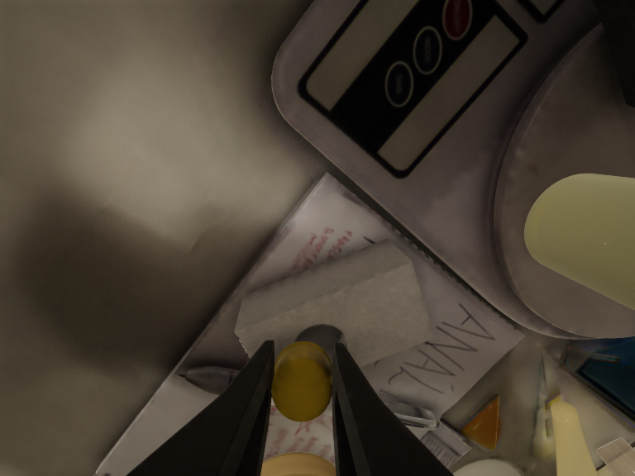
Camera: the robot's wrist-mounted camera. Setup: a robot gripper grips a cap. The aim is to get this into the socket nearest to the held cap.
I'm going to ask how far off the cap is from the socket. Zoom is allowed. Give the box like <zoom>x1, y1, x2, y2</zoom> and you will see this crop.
<zoom>190, 280, 380, 470</zoom>
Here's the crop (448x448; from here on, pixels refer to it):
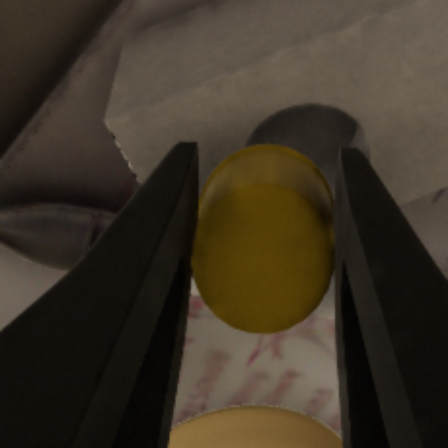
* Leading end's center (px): x=266, y=214
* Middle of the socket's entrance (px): x=306, y=160
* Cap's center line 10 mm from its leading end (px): x=265, y=236
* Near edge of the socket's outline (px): x=299, y=104
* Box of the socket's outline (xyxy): [242, 103, 370, 213]
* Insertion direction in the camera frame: [-0.11, -0.30, 0.95]
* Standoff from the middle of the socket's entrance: 13.6 mm
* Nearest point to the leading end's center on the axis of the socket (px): x=316, y=215
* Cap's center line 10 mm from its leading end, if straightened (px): x=271, y=264
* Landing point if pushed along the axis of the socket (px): x=261, y=159
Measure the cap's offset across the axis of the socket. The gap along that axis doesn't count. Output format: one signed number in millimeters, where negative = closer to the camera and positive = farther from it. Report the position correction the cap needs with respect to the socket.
1.8
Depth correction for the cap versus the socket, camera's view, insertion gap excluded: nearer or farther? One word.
farther
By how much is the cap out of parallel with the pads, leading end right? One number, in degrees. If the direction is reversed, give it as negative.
0
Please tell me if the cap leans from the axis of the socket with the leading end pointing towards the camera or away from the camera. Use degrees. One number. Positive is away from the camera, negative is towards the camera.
+25
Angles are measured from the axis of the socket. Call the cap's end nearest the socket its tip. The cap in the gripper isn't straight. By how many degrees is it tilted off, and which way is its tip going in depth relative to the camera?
25°, tip away from the camera
